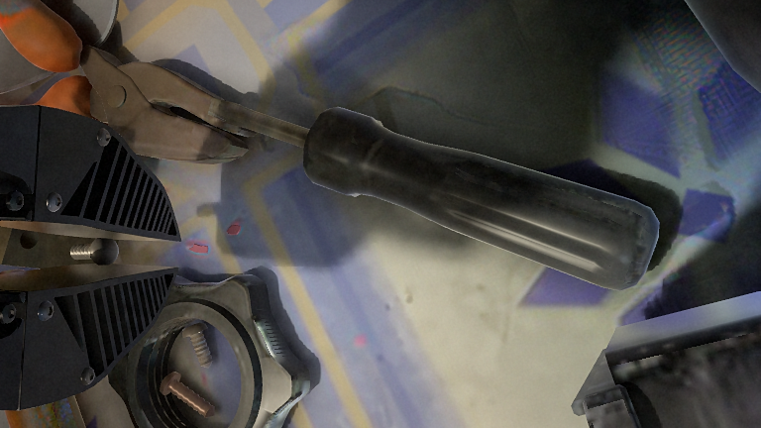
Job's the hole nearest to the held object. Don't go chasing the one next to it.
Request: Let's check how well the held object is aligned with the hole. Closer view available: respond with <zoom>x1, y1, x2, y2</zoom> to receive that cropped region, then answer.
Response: <zoom>0, 170, 150, 320</zoom>
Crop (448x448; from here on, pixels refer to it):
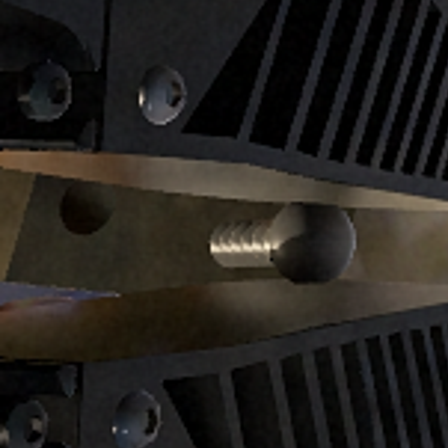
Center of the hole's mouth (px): [88, 205]
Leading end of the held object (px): [219, 244]
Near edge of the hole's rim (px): [62, 197]
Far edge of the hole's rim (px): [113, 212]
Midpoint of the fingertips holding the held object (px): [399, 245]
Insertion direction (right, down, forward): [-0.90, -0.20, 0.38]
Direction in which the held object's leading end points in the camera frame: [-0.86, 0.05, 0.51]
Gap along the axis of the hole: 19.2 mm
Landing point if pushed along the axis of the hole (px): [81, 201]
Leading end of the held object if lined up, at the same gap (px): [225, 247]
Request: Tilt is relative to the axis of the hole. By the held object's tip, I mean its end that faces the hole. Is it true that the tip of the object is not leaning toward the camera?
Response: Yes
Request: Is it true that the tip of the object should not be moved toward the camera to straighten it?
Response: No
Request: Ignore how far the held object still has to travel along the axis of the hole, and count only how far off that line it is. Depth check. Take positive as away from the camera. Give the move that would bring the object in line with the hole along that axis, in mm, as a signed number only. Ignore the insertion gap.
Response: +0.9
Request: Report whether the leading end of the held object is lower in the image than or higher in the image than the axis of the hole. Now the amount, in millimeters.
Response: 0.1 mm higher
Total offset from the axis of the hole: 0.9 mm
